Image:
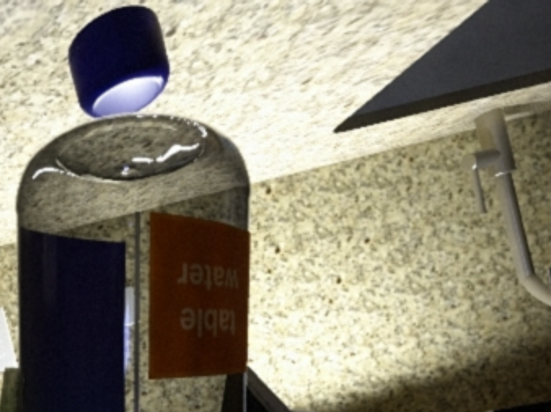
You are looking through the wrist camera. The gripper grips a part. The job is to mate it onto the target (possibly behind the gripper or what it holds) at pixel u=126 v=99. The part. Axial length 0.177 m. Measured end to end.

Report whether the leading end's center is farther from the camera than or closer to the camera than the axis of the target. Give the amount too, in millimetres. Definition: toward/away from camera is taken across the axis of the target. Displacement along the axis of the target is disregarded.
15.7 mm closer
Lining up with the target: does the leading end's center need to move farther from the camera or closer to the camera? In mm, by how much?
15.7 mm farther
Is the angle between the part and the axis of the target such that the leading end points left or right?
right
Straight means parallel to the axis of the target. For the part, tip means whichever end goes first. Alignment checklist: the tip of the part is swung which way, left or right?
right
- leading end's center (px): [129, 150]
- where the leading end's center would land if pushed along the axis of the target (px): [111, 78]
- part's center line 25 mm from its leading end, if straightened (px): [149, 230]
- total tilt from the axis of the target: 14.3°
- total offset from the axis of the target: 16.0 mm
